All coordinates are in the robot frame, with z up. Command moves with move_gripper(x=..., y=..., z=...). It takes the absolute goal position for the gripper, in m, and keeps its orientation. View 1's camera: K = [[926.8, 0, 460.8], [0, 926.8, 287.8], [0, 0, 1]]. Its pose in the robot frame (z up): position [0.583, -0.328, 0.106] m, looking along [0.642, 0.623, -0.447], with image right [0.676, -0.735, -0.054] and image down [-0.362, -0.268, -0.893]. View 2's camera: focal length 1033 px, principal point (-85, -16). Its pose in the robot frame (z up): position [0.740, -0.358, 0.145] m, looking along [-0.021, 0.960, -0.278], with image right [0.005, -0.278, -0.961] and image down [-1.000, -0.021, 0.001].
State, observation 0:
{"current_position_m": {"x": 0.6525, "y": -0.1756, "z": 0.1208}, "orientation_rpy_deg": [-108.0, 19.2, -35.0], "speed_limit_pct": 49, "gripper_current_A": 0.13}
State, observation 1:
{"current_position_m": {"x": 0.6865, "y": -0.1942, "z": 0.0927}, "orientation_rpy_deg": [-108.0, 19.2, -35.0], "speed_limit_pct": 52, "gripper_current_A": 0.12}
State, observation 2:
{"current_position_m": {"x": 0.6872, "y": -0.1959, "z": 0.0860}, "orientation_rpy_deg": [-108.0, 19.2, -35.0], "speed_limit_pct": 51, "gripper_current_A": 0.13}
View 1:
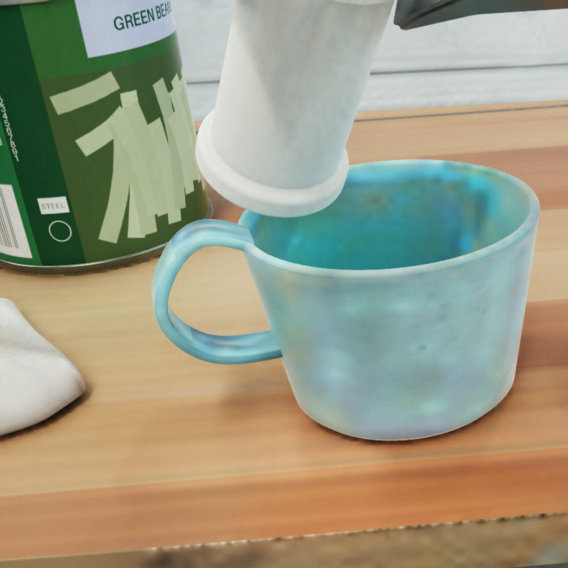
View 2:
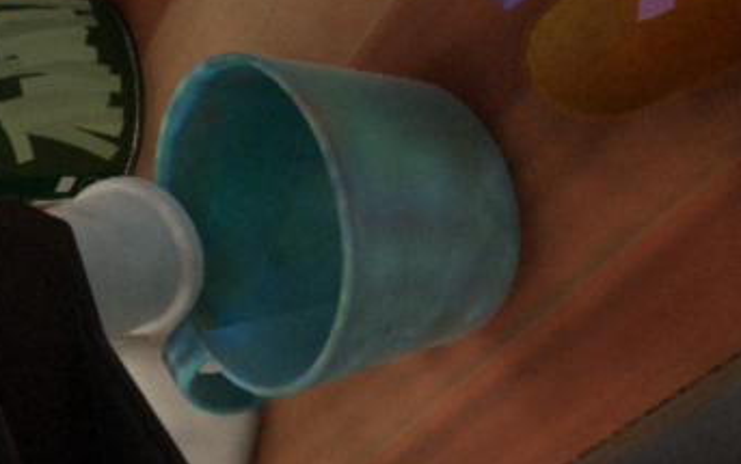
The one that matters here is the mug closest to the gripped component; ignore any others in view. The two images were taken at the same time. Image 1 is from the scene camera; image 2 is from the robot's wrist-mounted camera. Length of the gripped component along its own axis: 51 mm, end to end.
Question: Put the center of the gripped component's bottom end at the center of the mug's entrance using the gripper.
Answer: move_gripper(x=0.6982, y=-0.2173, z=0.0781)
